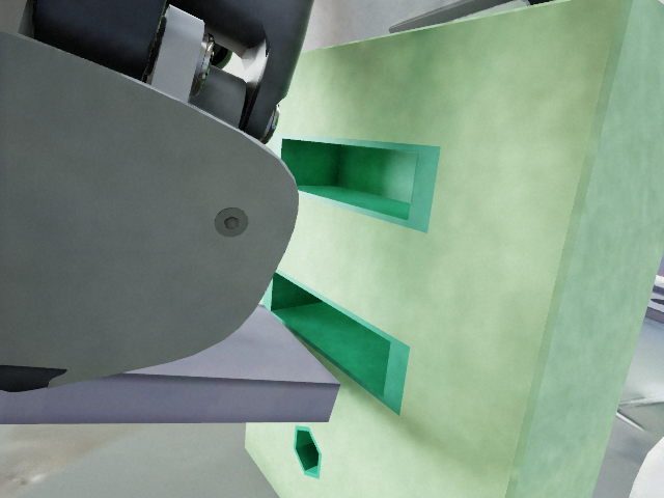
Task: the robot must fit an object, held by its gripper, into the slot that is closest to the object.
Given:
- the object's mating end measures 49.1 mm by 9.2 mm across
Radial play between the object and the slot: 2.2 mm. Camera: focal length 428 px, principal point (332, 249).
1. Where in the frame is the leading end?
(290, 353)

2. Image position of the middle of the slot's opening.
(319, 323)

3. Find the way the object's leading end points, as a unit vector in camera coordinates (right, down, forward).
[0.83, 0.20, 0.53]

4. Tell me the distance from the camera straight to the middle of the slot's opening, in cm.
11.7 cm

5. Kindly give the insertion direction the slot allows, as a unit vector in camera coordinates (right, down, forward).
[0.81, -0.07, 0.59]

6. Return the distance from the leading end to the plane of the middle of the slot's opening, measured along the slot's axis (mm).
7.9 mm

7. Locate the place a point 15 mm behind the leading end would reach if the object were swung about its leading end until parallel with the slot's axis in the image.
(236, 366)

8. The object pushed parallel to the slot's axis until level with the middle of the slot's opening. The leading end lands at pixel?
(315, 347)

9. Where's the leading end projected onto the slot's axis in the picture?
(293, 328)

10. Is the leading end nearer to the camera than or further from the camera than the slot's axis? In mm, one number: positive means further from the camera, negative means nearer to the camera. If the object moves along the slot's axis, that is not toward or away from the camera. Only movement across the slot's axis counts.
4.3

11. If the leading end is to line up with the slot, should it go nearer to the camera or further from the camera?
Nearer

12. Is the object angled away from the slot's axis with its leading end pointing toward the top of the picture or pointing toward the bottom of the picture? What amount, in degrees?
Down, 16 degrees

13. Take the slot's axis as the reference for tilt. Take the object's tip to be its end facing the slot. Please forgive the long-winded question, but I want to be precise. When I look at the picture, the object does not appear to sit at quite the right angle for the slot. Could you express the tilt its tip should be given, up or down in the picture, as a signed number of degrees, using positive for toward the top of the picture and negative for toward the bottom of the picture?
+16°

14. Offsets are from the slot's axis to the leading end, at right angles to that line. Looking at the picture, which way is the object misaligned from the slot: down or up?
Down
